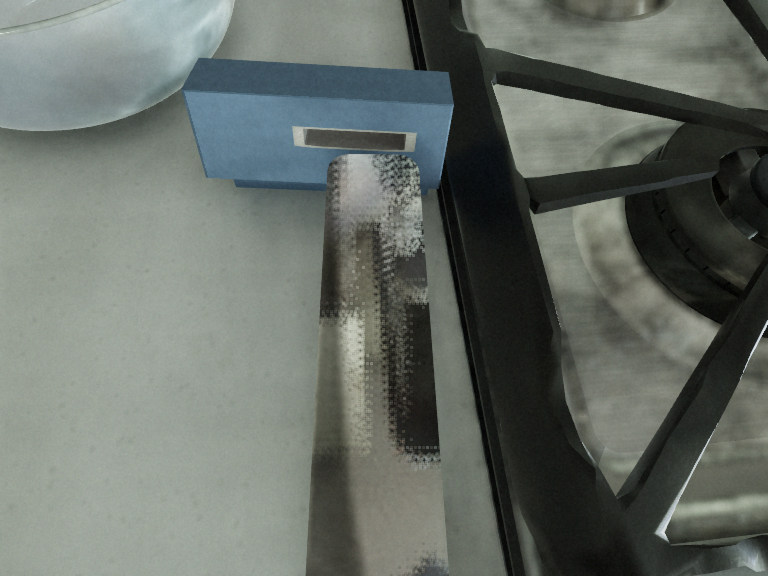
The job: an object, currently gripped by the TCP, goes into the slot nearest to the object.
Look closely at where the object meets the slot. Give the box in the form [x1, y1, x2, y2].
[250, 90, 670, 510]
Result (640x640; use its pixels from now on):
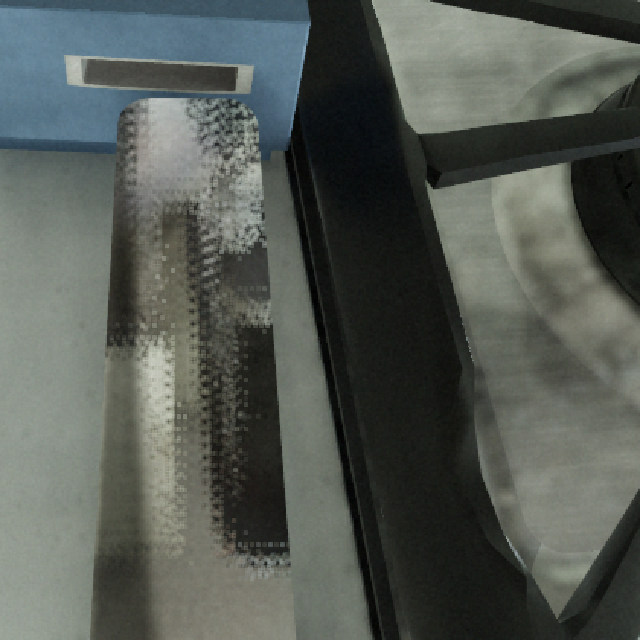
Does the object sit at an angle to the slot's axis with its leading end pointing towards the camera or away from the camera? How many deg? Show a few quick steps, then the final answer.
Leading end at x=187, y=99
50 mm back along its center line: x=190, y=305
If it were straight, that would be at x=181, y=266
The difference has a component of 44.4 px away from the camera
At about 3.57 px/mm, that's 44.4 / 3.57 = 12.4 mm
Its rear end leans asin(12.4 / 50) = 14° that way, so its leading end points towards the camera
=> 14 degrees towards
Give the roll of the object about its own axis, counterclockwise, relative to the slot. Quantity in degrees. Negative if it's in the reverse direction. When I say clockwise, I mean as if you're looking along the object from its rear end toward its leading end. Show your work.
Across its leading end, its midline runs from x=132, y=99 to x=242, y=100
Matched to the slot, that would run from x=132, y=98 to x=242, y=101
So it's rolled about 1° counterclockwise
=> 1
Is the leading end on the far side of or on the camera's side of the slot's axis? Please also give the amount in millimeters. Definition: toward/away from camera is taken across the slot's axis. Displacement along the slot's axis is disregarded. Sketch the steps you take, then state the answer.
Leading end at x=187, y=99, slot at x=159, y=76
Gap along the axis ≈ 9.6 mm
Pushed straight in, it lands at x=188, y=75
Its miss has a component of 3.3 px towards the camera
Scale that way ≈ 3.83 px/mm
Offset = 3.3 / 3.83 = 0.9 mm
=> 0.9 mm to the camera's side
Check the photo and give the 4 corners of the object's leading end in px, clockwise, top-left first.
x=132, y=97, x=243, y=98, x=242, y=102, x=132, y=101
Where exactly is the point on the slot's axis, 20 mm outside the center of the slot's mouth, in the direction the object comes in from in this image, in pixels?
x=155, y=129
